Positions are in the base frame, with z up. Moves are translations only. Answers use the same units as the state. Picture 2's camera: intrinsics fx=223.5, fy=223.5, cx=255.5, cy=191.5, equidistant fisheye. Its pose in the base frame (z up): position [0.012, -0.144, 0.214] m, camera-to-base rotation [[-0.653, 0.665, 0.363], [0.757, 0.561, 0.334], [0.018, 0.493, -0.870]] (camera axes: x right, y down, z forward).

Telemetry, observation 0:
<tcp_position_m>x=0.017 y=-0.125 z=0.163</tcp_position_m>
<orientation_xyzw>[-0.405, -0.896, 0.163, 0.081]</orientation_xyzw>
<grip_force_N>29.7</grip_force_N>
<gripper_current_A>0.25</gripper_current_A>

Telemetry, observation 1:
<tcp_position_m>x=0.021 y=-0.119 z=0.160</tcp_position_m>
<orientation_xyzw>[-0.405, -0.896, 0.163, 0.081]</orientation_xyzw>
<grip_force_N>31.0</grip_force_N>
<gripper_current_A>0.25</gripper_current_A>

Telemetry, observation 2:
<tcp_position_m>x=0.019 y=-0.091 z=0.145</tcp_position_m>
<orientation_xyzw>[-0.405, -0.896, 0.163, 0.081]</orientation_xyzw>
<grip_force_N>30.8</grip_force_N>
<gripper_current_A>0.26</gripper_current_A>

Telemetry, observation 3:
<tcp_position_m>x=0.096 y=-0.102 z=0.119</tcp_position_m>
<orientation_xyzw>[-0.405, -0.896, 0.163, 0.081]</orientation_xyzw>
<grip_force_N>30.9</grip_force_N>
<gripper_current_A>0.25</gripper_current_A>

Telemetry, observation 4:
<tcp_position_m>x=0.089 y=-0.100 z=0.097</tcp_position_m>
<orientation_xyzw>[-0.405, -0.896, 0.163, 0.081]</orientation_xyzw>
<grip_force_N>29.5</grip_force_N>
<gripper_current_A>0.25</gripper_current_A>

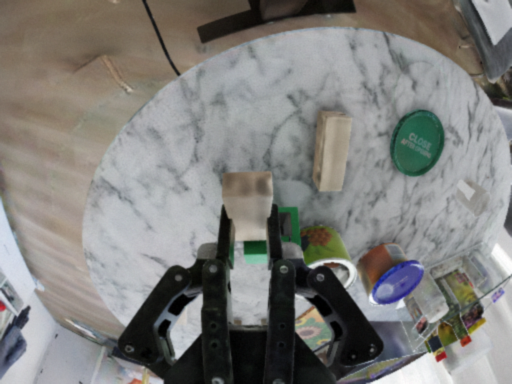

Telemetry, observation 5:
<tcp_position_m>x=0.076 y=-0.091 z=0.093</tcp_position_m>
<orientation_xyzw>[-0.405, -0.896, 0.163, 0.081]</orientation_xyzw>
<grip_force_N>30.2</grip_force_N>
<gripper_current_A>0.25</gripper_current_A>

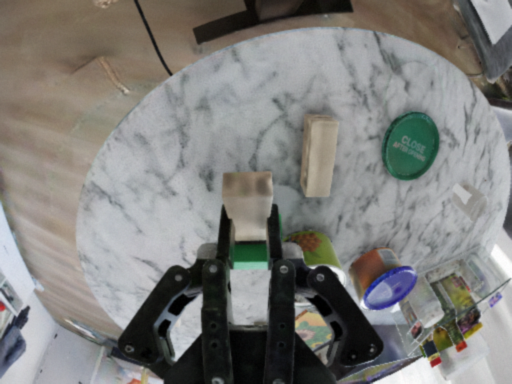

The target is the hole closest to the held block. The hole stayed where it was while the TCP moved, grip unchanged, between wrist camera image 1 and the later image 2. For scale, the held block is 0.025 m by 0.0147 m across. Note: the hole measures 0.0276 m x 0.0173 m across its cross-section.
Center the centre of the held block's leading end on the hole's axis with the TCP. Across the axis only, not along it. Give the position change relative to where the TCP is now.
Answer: x=-0.002 y=0.002 z=0.000
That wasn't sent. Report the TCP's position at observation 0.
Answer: x=0.017 y=-0.125 z=0.163
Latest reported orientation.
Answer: [-0.405, -0.896, 0.163, 0.081]
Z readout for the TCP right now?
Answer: 0.093 m
